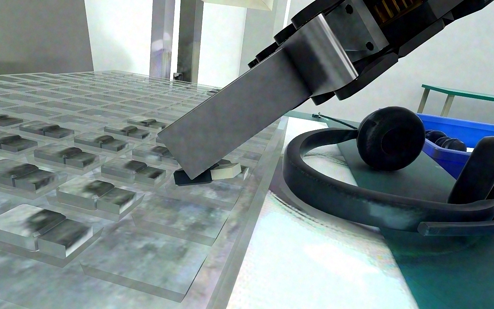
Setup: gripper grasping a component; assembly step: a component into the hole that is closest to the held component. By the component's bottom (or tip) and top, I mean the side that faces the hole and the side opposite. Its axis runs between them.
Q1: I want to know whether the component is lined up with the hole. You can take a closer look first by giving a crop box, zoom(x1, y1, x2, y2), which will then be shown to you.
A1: zoom(140, 130, 280, 270)
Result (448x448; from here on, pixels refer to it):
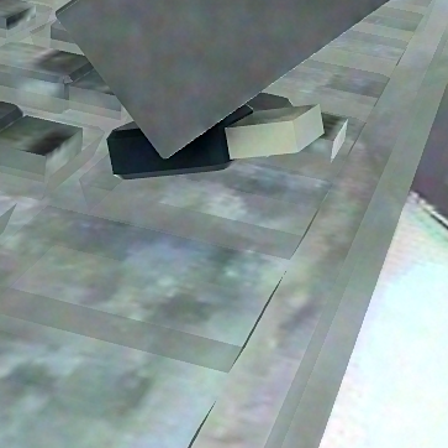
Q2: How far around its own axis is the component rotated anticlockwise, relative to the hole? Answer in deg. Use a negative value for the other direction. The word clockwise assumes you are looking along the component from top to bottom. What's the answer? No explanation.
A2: -4
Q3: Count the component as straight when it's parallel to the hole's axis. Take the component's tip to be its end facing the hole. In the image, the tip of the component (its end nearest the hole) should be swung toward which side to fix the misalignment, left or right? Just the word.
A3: left
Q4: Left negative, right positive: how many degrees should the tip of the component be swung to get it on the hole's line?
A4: -16°
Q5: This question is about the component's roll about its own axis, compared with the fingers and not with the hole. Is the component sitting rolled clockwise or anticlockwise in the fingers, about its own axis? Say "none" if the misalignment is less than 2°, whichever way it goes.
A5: Clockwise
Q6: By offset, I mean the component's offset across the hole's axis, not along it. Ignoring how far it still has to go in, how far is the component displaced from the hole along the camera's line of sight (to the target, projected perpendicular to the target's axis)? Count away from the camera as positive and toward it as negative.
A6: -4.0 mm
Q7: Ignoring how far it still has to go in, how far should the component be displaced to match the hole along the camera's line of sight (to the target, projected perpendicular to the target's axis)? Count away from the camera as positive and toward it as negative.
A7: +4.0 mm
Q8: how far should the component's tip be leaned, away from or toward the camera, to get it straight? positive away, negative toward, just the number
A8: +14°
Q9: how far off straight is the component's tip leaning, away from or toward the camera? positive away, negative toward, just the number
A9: -14°
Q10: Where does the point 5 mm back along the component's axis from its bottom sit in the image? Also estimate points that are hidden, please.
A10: (213, 127)
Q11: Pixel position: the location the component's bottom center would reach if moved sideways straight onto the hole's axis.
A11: (213, 149)
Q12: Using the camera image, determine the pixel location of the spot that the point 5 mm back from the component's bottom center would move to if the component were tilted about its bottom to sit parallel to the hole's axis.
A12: (223, 129)
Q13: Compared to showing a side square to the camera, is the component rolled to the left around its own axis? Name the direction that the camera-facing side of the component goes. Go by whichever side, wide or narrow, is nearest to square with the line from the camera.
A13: Yes
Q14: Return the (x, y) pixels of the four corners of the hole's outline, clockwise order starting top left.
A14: (74, 182), (131, 134), (334, 179), (304, 236)
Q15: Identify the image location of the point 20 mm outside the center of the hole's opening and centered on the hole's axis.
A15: (223, 56)
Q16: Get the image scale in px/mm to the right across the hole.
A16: 6.7
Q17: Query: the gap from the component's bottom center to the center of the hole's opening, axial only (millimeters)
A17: 5.3 mm
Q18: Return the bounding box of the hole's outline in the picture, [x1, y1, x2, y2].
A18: [74, 134, 334, 236]
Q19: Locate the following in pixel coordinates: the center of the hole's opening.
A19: (210, 181)
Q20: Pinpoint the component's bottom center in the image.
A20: (219, 161)
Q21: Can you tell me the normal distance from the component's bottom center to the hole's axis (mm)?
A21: 4.1 mm
